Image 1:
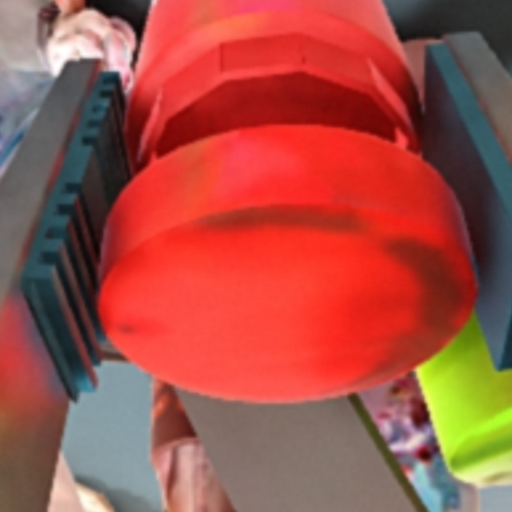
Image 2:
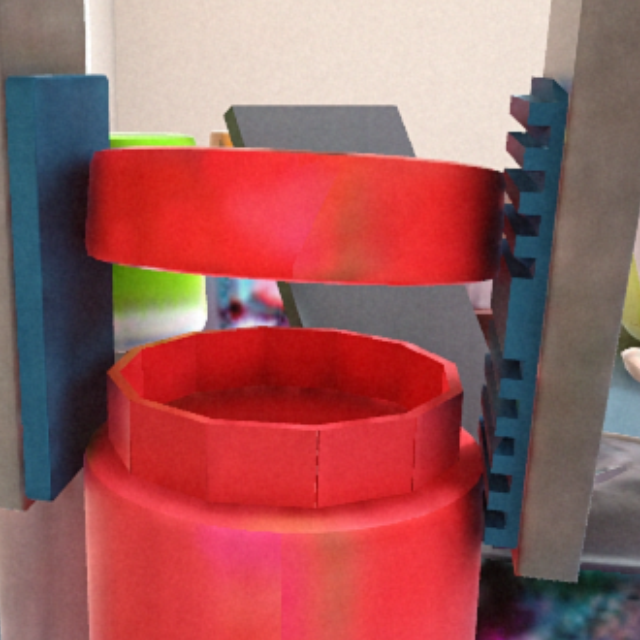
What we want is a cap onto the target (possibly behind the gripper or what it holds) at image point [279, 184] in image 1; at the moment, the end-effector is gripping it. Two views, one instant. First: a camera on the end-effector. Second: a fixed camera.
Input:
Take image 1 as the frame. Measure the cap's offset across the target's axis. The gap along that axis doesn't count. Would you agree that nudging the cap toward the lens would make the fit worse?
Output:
No

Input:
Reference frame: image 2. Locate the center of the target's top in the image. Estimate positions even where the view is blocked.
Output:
(284, 368)

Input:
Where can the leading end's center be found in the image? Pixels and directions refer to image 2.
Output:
(289, 265)

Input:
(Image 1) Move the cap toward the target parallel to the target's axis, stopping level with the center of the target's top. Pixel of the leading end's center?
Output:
(279, 192)

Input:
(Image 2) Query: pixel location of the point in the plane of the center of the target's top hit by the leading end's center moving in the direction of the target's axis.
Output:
(288, 364)

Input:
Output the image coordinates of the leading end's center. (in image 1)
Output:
(284, 251)

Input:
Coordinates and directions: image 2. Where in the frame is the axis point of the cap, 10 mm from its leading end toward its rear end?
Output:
(294, 179)

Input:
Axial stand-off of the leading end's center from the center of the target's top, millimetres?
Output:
12 mm

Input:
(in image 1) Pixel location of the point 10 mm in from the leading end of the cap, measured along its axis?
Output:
(288, 313)

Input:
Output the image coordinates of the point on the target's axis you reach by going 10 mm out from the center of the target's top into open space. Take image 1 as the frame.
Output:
(284, 232)

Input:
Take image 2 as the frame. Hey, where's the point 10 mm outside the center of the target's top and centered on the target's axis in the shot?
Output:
(286, 285)

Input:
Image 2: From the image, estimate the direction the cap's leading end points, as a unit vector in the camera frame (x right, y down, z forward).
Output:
[-0.05, 0.99, 0.11]

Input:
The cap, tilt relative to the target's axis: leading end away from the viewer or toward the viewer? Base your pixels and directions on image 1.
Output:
toward

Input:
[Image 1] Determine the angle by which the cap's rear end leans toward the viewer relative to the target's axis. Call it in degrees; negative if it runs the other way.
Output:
-6.3

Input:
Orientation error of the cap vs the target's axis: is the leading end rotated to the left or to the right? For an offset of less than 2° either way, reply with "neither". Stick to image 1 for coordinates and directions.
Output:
neither

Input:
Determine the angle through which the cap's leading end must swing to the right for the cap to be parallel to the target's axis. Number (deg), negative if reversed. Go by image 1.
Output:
-1.3
